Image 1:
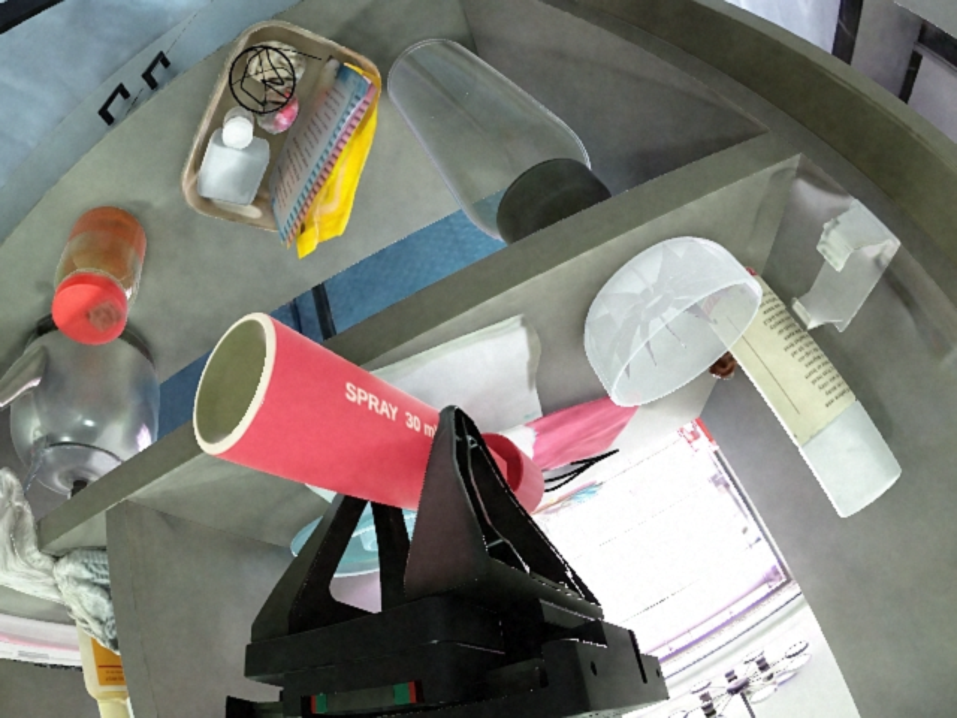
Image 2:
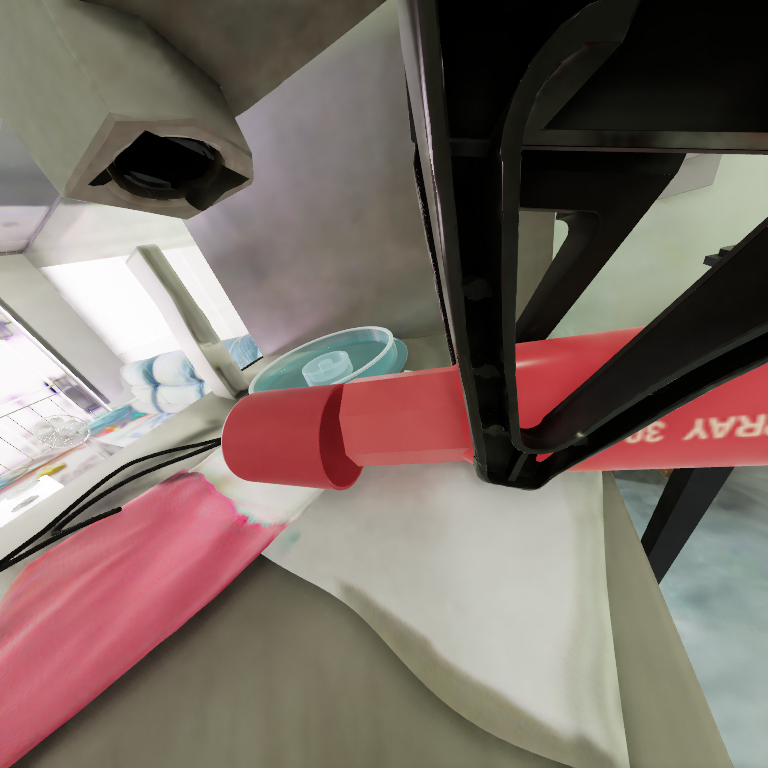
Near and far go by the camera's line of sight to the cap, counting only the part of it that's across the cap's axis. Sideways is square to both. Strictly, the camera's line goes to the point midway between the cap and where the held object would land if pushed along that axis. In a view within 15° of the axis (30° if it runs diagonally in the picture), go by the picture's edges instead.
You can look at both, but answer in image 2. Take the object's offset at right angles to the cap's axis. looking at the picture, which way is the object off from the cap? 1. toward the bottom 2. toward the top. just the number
2

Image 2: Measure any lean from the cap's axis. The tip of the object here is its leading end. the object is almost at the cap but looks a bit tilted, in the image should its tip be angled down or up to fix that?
its tip should be angled up.

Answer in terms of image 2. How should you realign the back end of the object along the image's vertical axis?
Tilt it down

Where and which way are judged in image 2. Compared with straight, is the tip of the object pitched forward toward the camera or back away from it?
The tip is pitched forward toward the camera.
